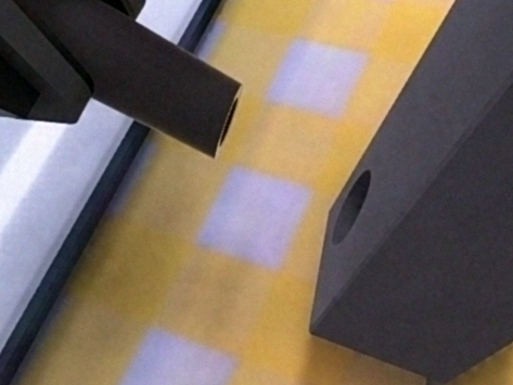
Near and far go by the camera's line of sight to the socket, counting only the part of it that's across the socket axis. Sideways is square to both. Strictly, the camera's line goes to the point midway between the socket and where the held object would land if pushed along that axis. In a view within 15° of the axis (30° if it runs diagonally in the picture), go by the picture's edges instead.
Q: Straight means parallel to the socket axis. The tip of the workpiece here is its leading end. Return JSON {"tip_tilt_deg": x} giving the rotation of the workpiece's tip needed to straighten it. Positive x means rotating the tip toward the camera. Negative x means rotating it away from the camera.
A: {"tip_tilt_deg": 5}
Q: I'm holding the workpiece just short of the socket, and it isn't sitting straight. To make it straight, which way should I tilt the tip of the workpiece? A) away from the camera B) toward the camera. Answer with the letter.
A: B
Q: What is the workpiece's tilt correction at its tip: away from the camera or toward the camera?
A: The tip needs 5° toward the camera.
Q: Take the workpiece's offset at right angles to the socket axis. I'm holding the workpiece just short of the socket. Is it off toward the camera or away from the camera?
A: It's off away from the camera.
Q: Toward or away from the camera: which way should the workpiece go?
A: Toward the camera
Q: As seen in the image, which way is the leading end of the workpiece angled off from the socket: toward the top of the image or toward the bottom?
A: bottom
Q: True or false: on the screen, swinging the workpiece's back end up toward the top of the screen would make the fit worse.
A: True
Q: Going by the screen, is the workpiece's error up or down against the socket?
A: The error is up on the screen.
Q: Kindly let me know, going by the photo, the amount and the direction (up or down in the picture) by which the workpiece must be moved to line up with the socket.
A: Down, 5 mm
